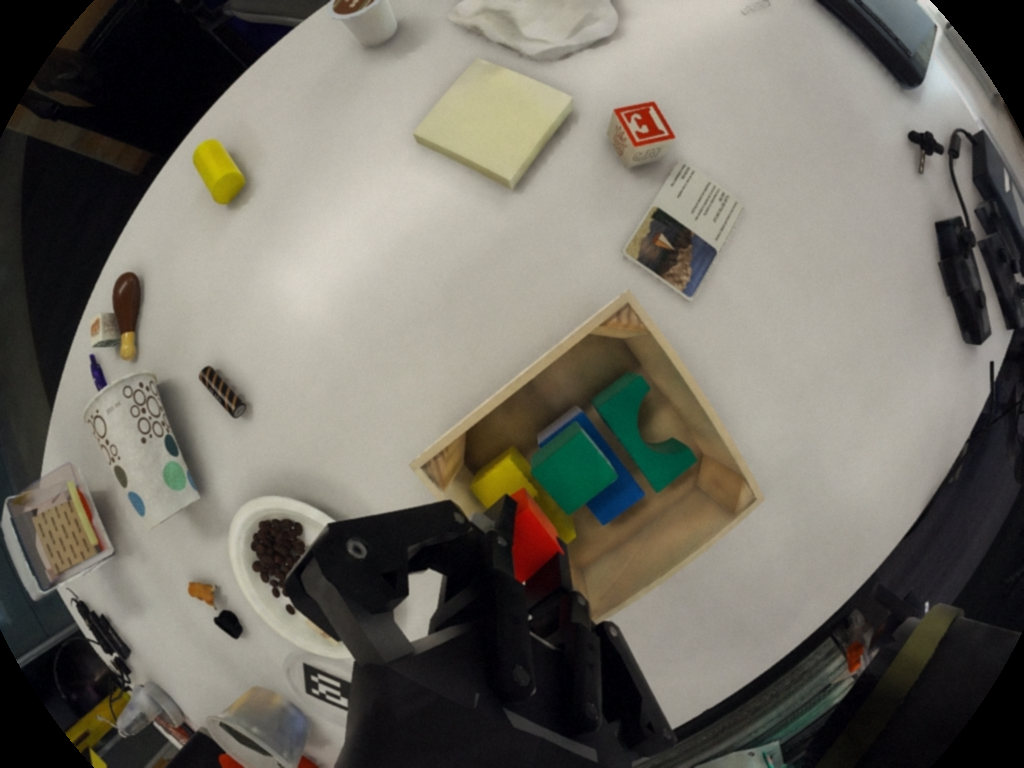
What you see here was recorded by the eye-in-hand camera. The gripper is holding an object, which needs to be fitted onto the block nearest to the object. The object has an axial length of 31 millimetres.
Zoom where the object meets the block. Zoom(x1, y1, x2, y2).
zoom(400, 410, 620, 630)
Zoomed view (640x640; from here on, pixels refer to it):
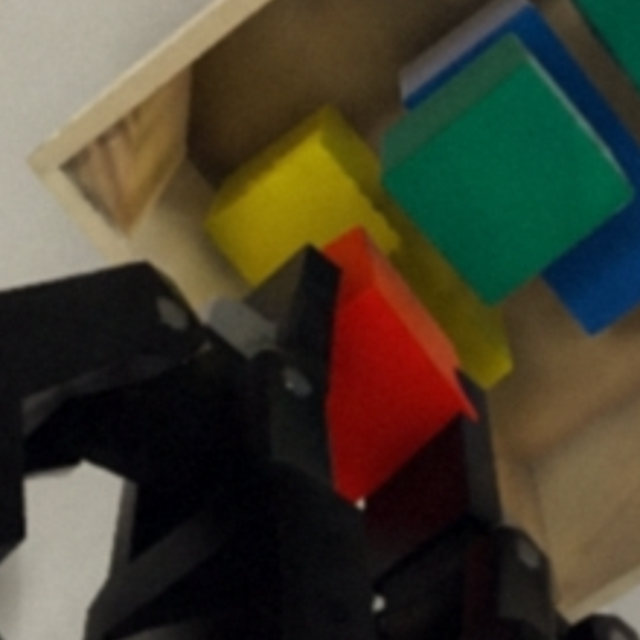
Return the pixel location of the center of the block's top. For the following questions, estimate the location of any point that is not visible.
(359, 302)
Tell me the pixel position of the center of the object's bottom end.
(340, 328)
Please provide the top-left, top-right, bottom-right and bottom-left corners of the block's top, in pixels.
(198, 227), (319, 137), (515, 370), (395, 449)
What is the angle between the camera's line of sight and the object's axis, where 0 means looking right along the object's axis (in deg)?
24.2 deg
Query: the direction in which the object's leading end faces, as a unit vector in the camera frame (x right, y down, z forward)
[-0.05, -0.06, 1.00]
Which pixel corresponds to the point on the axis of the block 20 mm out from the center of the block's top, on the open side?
(356, 348)
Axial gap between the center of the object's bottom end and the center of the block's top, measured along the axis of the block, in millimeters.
18 mm
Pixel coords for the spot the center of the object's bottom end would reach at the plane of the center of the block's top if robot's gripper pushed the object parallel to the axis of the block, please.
(344, 289)
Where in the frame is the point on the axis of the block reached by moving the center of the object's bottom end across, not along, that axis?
(356, 342)
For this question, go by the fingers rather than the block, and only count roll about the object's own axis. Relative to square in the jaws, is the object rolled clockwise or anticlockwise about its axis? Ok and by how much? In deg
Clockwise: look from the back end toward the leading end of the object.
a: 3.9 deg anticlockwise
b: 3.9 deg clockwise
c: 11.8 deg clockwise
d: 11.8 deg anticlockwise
c
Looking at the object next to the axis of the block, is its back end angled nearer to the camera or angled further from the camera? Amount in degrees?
nearer, 1.5 deg
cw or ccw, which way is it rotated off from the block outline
cw
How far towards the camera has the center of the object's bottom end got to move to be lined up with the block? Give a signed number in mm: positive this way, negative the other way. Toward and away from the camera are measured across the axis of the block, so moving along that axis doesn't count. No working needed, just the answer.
-3
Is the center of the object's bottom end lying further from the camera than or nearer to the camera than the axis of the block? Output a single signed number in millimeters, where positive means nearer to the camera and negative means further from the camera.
3
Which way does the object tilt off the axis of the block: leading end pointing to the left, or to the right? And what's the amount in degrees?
left, 5.9 deg
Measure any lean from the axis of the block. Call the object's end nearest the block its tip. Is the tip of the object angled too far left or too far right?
Too far left
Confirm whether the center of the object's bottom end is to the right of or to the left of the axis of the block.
left
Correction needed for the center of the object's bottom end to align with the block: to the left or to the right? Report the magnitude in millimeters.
right, 3 mm
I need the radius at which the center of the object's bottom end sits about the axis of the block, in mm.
4 mm
